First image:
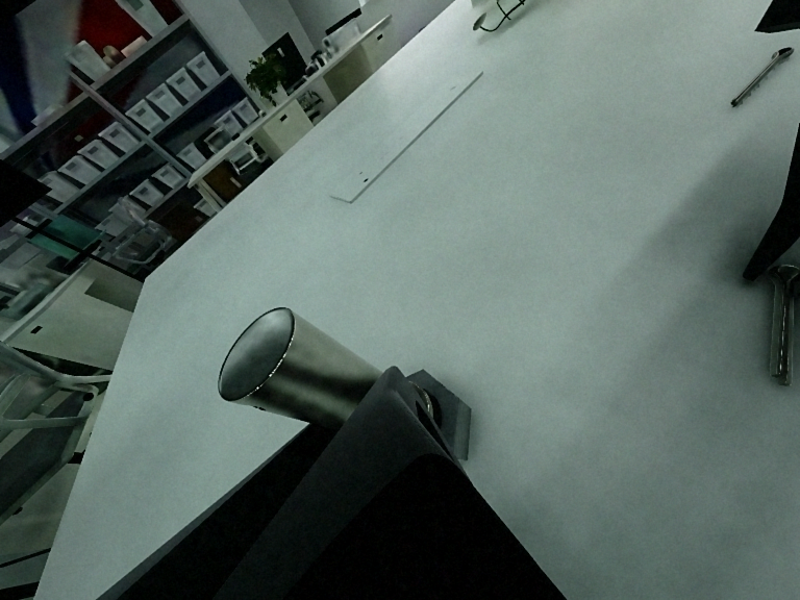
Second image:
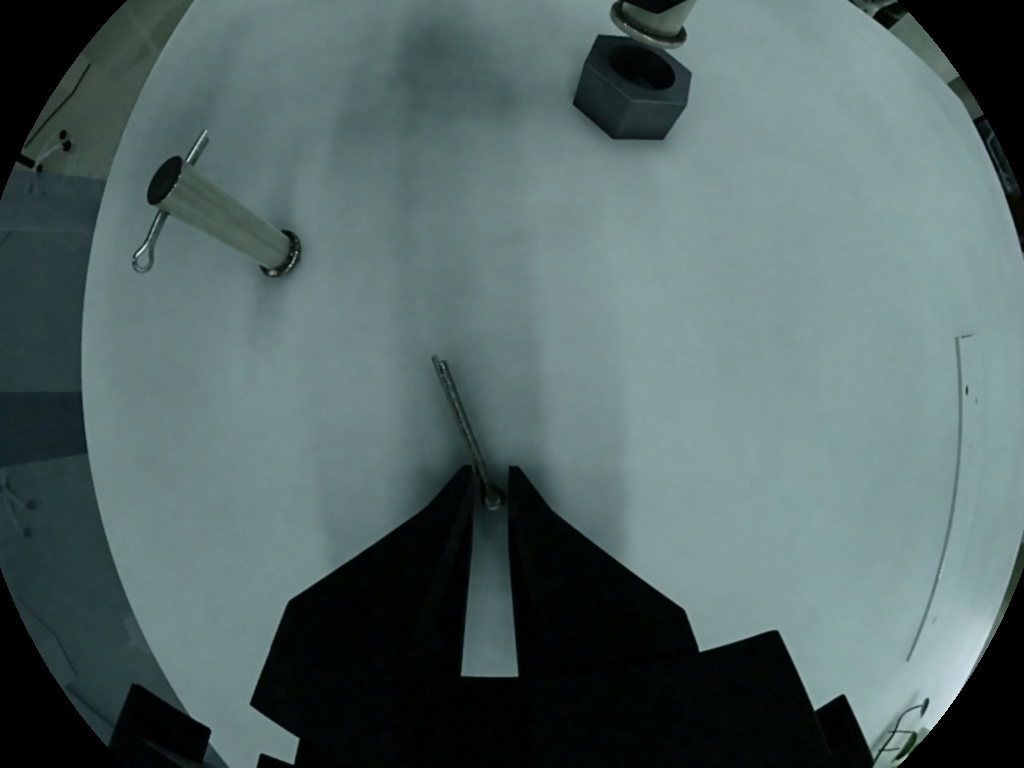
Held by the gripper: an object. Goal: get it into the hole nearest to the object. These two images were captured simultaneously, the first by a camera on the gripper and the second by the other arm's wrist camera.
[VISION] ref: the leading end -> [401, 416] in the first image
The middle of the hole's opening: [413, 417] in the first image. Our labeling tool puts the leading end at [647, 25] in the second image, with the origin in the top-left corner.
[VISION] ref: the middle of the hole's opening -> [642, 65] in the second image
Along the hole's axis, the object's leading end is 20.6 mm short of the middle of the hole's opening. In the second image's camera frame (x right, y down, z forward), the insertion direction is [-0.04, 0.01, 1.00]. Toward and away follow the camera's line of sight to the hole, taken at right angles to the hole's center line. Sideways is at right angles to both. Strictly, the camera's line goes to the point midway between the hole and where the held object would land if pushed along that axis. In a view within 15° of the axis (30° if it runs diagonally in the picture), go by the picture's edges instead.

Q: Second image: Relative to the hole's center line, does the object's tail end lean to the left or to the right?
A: Right
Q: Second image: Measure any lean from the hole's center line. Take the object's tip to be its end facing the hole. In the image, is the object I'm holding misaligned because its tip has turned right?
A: No
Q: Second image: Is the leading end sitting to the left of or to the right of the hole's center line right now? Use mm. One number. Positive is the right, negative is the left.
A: -4
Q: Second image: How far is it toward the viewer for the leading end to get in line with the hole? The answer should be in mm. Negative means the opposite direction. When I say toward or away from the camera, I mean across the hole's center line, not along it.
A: -3
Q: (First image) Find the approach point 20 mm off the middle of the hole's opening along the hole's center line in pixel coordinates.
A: [393, 408]
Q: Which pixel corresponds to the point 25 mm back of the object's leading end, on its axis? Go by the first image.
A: [365, 399]
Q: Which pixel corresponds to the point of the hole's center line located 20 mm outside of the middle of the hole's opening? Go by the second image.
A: [659, 28]
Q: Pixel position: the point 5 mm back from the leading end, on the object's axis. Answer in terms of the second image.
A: [652, 15]
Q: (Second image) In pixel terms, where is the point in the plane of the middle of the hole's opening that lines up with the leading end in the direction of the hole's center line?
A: [630, 65]
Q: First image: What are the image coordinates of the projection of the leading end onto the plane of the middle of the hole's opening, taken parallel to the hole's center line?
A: [421, 424]
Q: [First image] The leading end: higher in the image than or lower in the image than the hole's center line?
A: Lower
